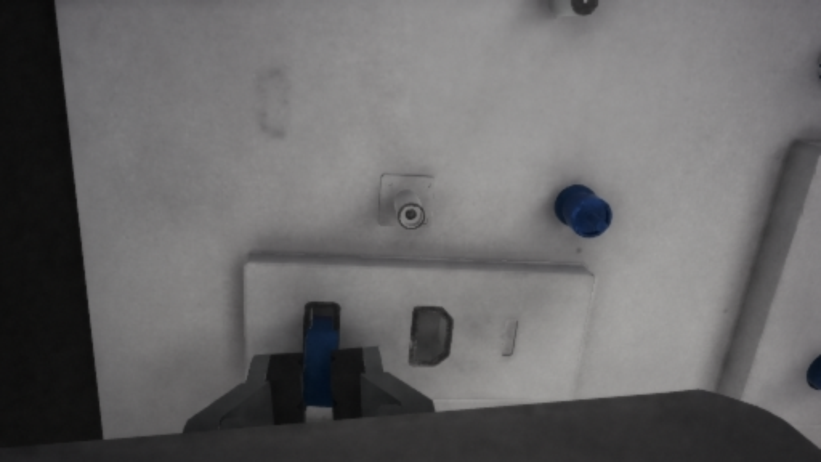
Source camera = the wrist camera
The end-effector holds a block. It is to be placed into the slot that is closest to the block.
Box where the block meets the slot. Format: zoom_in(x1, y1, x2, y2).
zoom_in(240, 270, 410, 440)
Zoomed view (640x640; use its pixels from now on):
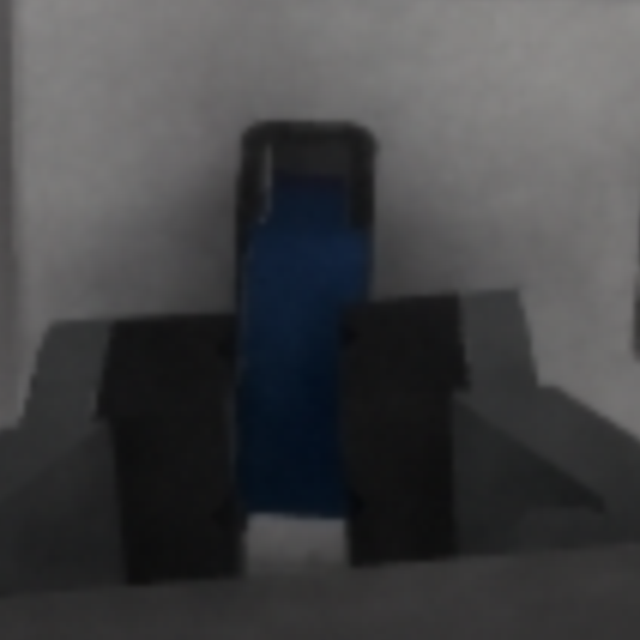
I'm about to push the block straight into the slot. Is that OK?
No. Tilt the block's back end 5° nearer to the camera, pivoting on its leading end. Roll it 5° anticlockwise, as seen from its back end. Then guide it straight in.
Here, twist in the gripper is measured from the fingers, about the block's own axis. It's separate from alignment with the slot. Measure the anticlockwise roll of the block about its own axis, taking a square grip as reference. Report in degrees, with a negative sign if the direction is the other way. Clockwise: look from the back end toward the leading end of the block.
-9
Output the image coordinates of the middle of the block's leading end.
(297, 259)
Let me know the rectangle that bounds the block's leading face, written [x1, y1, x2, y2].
[250, 170, 346, 345]
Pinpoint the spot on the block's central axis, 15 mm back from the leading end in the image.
(294, 368)
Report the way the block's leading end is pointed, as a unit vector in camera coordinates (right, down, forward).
[-0.13, -0.42, 0.90]
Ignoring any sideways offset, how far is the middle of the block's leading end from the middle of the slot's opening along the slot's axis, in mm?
2.4 mm
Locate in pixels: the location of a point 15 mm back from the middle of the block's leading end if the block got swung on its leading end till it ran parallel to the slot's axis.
(290, 353)
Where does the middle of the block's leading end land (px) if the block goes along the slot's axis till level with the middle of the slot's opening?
(298, 246)
